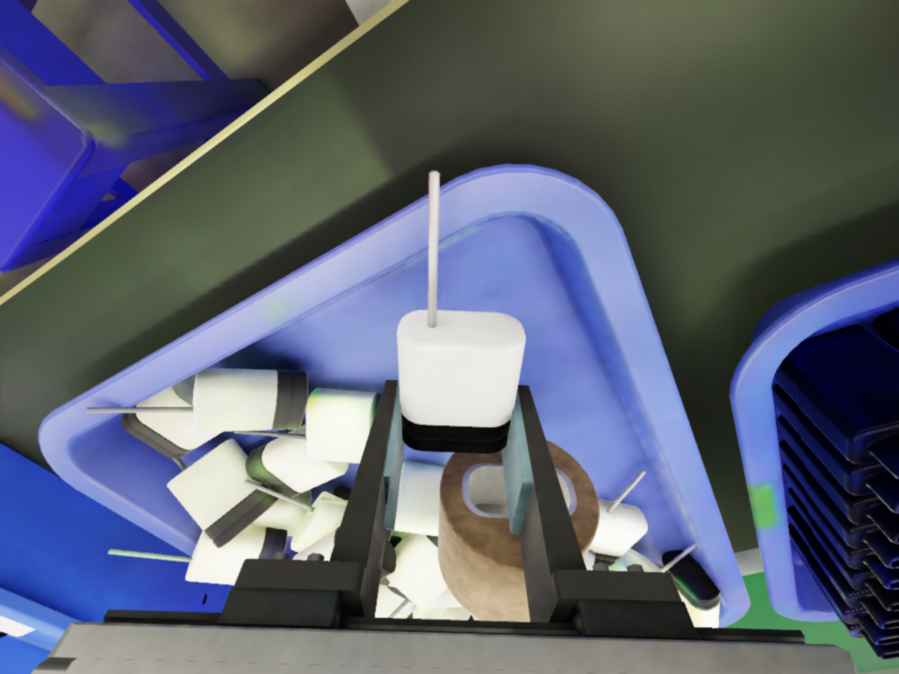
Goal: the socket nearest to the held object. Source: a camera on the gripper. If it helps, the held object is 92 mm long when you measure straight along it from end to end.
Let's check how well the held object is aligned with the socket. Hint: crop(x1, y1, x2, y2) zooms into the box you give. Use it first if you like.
crop(170, 144, 700, 674)
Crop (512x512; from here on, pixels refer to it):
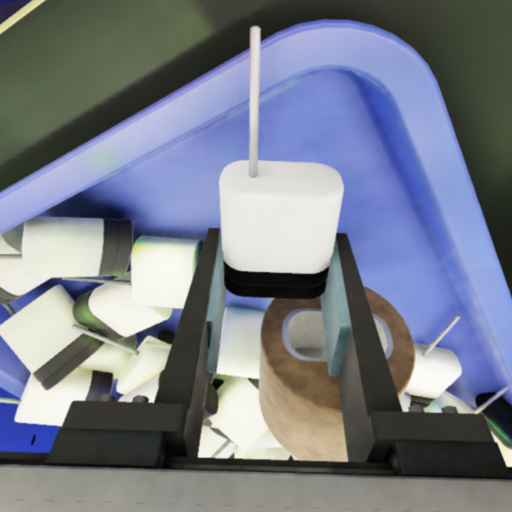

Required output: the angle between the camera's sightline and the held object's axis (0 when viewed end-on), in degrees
43

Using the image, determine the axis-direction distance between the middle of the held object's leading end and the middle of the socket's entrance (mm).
27.6

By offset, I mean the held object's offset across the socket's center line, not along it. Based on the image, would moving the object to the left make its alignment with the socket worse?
Yes

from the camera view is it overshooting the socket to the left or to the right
to the left

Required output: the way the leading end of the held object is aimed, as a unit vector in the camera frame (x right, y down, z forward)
[-0.04, 0.82, 0.57]

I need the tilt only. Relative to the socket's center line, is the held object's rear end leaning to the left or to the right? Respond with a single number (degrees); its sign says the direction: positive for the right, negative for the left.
0

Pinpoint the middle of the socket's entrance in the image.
[336, 334]

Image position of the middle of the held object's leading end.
[275, 277]
